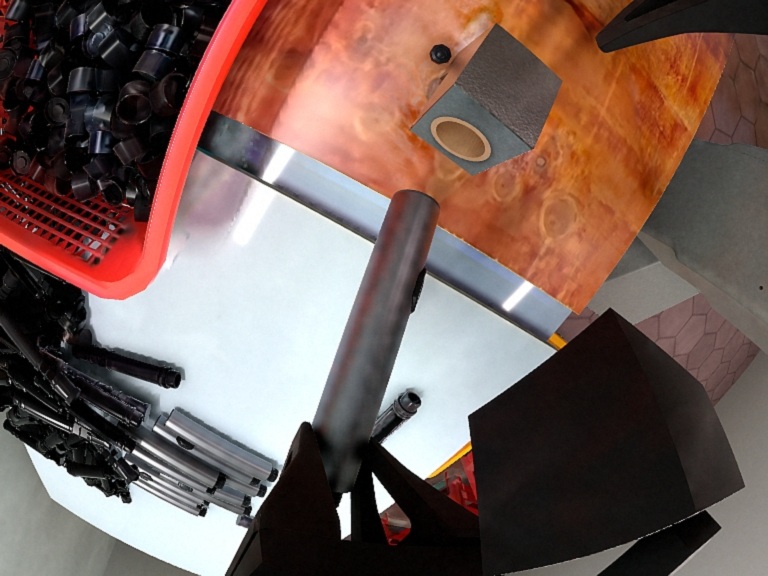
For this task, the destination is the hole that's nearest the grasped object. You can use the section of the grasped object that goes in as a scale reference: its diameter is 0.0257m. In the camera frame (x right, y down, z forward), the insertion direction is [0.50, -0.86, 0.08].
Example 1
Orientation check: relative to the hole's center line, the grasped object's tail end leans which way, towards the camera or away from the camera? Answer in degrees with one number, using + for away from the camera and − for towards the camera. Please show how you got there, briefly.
If it were straight, the grasped object would be seen about 71° from end-on
It's seen about 59° from end-on
Its tail end leans 71 - 59 = 12° towards the camera, so its leading end points away from the camera
So: -12
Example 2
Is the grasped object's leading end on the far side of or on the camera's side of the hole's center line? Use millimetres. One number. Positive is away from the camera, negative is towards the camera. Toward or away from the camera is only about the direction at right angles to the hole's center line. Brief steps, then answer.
Leading end at (416, 204), hole at (460, 140)
Gap along the axis ≈ 36.5 mm
Pushed straight in, it lands at (447, 151)
Its miss has a component of 15.8 px away from the camera
Scale that way ≈ 0.95 px/mm
Offset = 15.8 / 0.95 = 16.6 mm
So: 16.6
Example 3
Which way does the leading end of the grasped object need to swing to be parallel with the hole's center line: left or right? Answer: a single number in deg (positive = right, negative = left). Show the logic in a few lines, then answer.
Leading end at (416, 204)
50 mm back along its center line: (386, 293)
If it were straight, that would be at (367, 288)
The difference has a component of 19.1 px right
At about 2.11 px/mm, that's 19.1 / 2.11 = 9.1 mm
Its tail end leans asin(9.1 / 50) = 10° that way, so its leading end points left
So: 10
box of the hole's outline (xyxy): [436, 121, 485, 157]
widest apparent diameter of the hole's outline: 54 px
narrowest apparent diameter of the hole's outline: 28 px
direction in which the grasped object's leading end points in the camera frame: [0.31, -0.91, 0.28]
